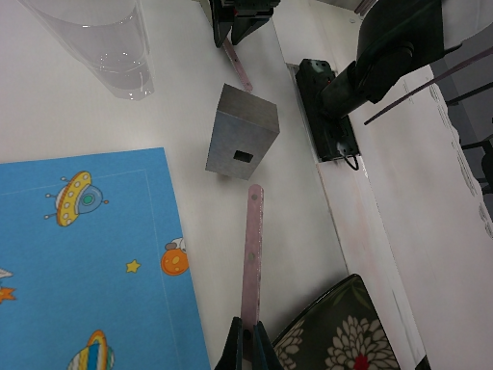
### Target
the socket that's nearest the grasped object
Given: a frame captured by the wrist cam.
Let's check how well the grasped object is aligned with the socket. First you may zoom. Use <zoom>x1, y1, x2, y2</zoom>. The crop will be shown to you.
<zoom>210, 110, 330, 230</zoom>
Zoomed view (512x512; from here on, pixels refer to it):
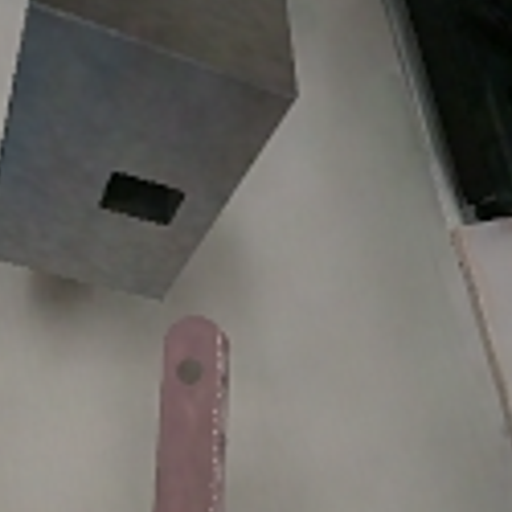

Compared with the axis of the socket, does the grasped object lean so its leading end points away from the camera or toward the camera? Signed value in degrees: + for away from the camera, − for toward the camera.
-15
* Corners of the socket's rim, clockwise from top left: (112, 169), (187, 192), (168, 227), (97, 207)
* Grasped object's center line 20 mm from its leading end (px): (194, 414)

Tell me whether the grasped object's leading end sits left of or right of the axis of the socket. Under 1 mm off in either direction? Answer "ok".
Right

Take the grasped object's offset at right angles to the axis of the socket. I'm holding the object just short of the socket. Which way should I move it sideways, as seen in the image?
Left.

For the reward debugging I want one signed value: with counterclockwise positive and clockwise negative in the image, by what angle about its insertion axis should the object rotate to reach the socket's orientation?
-42°

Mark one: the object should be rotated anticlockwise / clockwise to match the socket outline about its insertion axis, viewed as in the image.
clockwise
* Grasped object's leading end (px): (198, 320)

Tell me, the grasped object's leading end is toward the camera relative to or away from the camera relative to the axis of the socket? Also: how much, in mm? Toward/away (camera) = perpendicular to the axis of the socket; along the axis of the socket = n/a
Away, 8.9 mm

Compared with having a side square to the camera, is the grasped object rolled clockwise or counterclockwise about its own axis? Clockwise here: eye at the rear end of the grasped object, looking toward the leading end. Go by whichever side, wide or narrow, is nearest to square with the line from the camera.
Counterclockwise
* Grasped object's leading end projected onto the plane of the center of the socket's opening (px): (199, 229)
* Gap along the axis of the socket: 25.6 mm
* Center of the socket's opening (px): (141, 199)
